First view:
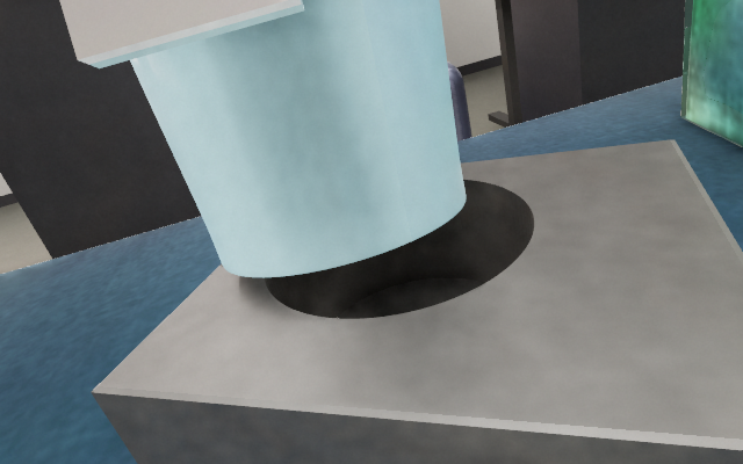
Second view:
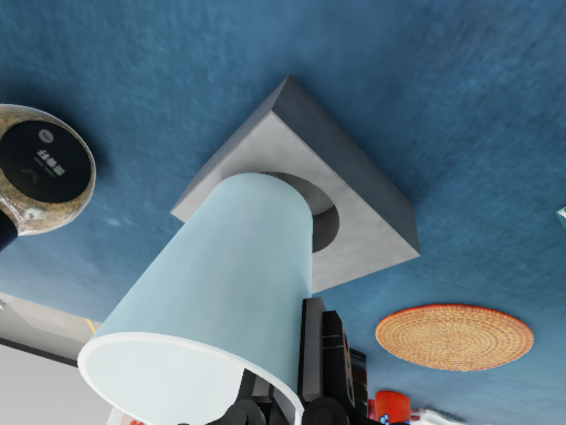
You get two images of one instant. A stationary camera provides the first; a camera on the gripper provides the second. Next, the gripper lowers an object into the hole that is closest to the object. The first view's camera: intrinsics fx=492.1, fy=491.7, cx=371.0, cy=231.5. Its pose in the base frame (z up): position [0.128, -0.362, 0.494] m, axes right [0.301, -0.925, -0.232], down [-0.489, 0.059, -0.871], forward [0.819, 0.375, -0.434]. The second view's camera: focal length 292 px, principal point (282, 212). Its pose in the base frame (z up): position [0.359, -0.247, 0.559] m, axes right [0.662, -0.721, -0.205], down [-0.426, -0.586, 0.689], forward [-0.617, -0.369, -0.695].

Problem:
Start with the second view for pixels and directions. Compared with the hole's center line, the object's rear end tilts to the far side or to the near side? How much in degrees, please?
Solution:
near side, 9 degrees
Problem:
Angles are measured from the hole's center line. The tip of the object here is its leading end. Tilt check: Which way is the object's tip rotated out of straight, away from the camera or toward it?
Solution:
The tip is rotated 9° away from the camera.
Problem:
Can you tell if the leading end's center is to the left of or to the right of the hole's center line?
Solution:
left
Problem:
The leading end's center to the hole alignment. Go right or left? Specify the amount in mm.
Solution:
right, 12 mm
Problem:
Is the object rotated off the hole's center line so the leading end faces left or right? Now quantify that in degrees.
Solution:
0 degrees
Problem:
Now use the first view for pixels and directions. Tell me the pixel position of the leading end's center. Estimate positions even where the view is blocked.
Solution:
(343, 222)
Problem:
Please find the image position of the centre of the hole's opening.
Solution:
(393, 234)
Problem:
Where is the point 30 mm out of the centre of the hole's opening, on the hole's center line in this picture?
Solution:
(368, 130)
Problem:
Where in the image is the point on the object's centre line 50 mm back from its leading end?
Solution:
(288, 30)
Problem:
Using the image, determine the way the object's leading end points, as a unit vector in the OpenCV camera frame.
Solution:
[0.25, 0.92, 0.29]
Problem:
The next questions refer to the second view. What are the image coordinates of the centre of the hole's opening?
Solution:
(280, 219)
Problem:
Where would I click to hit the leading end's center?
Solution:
(259, 220)
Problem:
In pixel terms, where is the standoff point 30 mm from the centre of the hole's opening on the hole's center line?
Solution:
(269, 256)
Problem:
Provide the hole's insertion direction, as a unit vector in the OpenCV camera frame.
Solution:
[0.20, -0.69, 0.70]
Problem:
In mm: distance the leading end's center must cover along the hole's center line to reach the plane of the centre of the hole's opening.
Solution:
7 mm
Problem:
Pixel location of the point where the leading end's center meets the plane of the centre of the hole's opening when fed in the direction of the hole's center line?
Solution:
(262, 212)
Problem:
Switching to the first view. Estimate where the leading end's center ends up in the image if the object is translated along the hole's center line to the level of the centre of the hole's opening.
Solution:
(350, 246)
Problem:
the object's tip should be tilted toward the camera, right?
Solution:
no
